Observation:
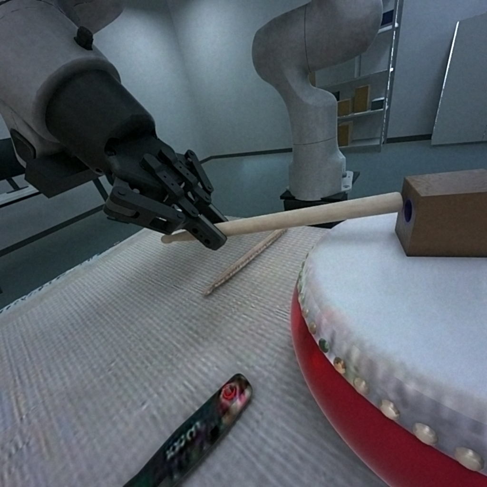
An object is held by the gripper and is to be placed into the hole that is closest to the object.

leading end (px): [400, 201]
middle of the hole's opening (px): [408, 211]
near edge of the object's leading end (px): [403, 201]
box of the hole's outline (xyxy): [404, 199, 412, 222]
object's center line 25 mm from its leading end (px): [363, 207]
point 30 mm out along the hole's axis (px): [362, 213]
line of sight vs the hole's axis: 74.4°
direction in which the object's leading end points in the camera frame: [0.91, -0.11, -0.40]
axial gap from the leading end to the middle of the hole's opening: 3 mm
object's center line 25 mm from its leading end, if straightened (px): [363, 204]
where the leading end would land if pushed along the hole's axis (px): [405, 201]

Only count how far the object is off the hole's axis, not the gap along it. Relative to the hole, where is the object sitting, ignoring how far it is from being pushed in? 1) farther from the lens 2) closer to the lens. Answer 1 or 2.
1

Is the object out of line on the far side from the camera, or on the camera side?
On the far side from the camera, 7 mm.

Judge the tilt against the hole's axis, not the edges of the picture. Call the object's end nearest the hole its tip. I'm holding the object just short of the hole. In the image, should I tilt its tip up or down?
Down

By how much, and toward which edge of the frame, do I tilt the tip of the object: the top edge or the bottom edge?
6.2° toward the bottom edge

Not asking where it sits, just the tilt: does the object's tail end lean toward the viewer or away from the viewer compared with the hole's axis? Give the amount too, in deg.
1.1° away

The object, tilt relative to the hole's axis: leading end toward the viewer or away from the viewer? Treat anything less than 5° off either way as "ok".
ok

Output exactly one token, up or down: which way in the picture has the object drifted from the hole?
up

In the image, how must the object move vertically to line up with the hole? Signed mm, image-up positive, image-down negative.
-7 mm
